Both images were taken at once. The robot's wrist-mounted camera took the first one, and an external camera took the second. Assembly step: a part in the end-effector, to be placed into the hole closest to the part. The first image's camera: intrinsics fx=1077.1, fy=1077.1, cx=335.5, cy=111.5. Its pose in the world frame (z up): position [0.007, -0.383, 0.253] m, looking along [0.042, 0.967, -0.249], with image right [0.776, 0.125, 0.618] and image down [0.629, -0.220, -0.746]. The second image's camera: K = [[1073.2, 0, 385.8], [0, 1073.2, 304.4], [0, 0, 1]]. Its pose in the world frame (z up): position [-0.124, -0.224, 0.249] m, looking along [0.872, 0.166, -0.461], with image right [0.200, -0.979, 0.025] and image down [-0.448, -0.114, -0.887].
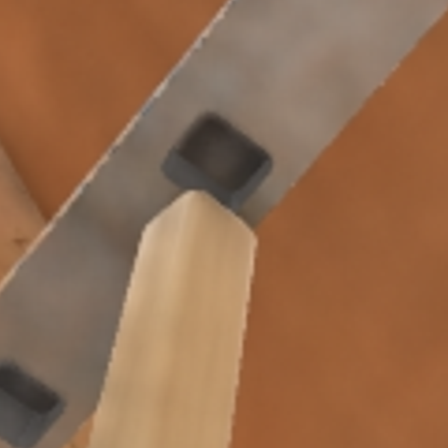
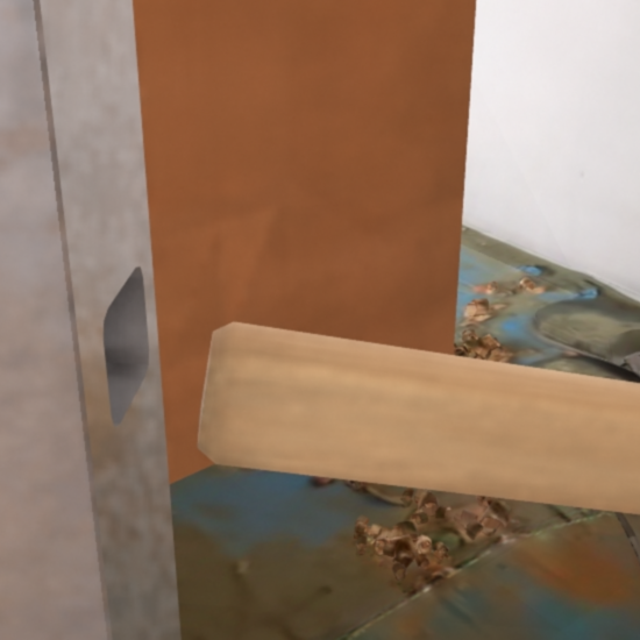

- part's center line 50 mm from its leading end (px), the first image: (166, 406)
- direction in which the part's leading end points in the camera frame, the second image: [-0.97, -0.15, -0.18]
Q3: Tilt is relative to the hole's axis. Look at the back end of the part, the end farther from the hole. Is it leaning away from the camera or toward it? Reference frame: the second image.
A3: Away
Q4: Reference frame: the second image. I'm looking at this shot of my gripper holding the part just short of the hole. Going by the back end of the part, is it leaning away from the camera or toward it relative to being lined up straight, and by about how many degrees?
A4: Away from the camera, 14°
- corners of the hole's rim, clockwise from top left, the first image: (206, 105), (280, 161), (227, 223), (154, 168)
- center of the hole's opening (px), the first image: (217, 165)
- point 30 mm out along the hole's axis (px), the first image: (197, 219)
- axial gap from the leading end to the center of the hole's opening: 10.0 mm
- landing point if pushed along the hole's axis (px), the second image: (141, 384)
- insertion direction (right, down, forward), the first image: [0.02, -0.30, 0.95]
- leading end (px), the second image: (205, 388)
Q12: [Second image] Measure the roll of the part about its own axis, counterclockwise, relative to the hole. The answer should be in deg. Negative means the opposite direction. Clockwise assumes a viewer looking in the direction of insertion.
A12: -7
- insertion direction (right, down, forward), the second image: [-1.00, -0.05, 0.05]
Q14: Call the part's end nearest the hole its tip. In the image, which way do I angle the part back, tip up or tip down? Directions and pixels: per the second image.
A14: Tip down
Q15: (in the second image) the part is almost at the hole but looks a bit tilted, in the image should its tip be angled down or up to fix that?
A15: its tip should be angled down.
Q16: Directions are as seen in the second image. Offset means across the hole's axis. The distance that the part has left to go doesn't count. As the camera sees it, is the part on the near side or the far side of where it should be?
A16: the far side
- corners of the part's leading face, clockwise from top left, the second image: (214, 318), (211, 362), (194, 462), (199, 410)
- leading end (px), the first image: (201, 227)
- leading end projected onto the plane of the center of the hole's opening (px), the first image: (207, 209)
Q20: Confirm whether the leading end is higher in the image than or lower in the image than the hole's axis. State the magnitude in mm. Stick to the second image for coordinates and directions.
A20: lower, 5.9 mm
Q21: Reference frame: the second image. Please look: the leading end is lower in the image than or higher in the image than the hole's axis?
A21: lower
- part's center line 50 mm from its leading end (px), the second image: (510, 429)
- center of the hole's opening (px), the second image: (127, 344)
